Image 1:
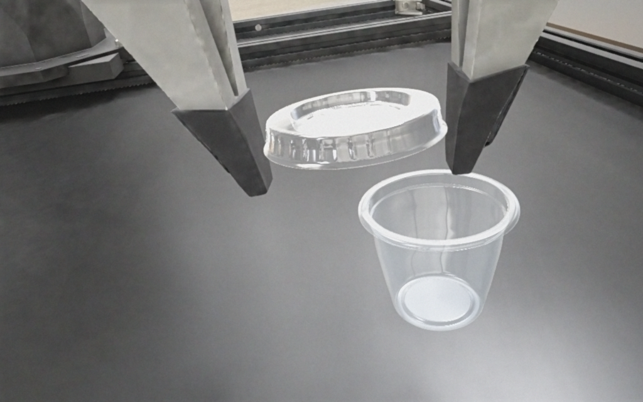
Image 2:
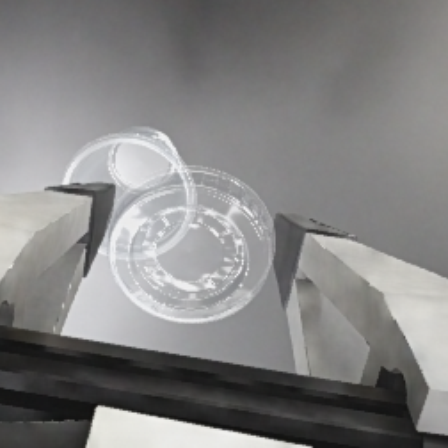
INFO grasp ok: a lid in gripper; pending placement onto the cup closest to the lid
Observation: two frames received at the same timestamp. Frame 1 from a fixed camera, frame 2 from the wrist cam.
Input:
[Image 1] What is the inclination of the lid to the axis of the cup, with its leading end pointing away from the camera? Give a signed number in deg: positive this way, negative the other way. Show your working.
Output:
Leading end at [353, 135]
10 mm back along its center line: [349, 97]
If it were straight, that would be at [350, 98]
The difference has a component of 0.9 px away from the camera
At about 1.24 px/mm, that's 0.9 / 1.24 = 0.7 mm
Its back end leans asin(0.7 / 10) = 4° that way, so its leading end points towards the camera
Answer: -4

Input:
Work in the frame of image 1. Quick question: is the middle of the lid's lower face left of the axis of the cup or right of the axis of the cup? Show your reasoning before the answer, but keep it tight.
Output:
Leading end at [353, 135], cup at [436, 201]
Gap along the axis ≈ 22.2 mm
Pushed straight on, it lands at [360, 209]
Its miss has a component of 75.5 px left
Scale that way ≈ 3.63 px/mm
Offset = 75.5 / 3.63 = 20.8 mm
Answer: left

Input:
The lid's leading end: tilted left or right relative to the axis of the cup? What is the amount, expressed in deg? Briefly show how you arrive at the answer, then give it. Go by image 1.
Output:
Leading end at [353, 135]
10 mm back along its center line: [349, 97]
If it were straight, that would be at [350, 98]
The difference has a component of 1.1 px left
At about 3.99 px/mm, that's 1.1 / 3.99 = 0.3 mm
Its back end leans asin(0.3 / 10) = 2° that way, so its leading end points right
Answer: 2 deg right

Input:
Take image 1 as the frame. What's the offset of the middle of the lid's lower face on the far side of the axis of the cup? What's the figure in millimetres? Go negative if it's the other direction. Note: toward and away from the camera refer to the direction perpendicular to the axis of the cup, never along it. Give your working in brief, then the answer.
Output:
Image 1: leading end at [353, 135], cup at [436, 201]
Image 2: leading end at [189, 243], cup at [127, 200]
Let g be the gap along the axis, d the offset away from image 1's camera, and s the offset to the right in image 1
s ≈ -20.8 mm
In image 1 it looks 17.3 mm out along the axis: 0.87 g + 0.49 d + 0.04 s = 17.3
In image 2 it looks 5.1 mm out along the axis: 0.44 g + 0.89 d + 0.12 s = 5.1
Solving: g = 22.2 mm, d = -2.5 mm
Answer: -2.5
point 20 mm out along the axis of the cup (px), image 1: [435, 134]
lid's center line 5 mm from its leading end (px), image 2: [188, 253]
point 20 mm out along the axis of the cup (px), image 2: [116, 230]
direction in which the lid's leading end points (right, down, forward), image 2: [0.06, -0.34, 0.94]
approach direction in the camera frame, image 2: [0.07, -0.27, 0.96]
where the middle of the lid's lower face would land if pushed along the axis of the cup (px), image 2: [193, 208]
